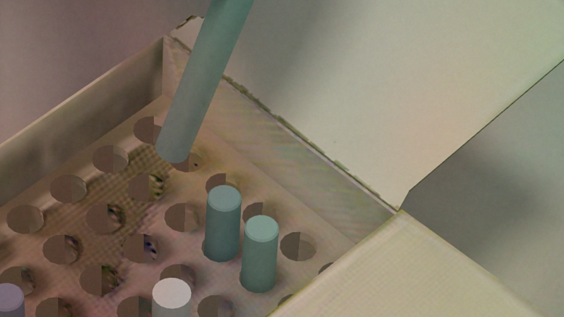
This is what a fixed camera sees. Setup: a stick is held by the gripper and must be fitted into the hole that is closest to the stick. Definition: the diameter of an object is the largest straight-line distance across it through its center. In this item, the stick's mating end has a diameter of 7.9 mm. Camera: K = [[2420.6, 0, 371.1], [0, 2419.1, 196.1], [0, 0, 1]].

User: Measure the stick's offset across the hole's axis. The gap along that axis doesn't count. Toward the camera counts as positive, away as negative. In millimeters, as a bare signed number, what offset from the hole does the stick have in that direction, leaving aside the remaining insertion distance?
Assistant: -1.6
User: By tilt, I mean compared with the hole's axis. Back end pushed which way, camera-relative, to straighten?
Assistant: Away from the camera.
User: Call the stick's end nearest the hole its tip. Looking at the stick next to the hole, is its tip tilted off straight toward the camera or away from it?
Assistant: Its tip is tilted off away from the camera.
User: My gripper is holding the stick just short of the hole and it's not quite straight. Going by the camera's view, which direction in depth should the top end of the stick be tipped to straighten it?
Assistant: Away from the camera
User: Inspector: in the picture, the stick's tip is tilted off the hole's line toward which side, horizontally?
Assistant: Left
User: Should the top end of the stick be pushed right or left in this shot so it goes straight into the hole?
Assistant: Left.
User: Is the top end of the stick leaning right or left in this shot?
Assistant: Right.
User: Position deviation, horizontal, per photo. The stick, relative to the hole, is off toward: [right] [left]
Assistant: Left
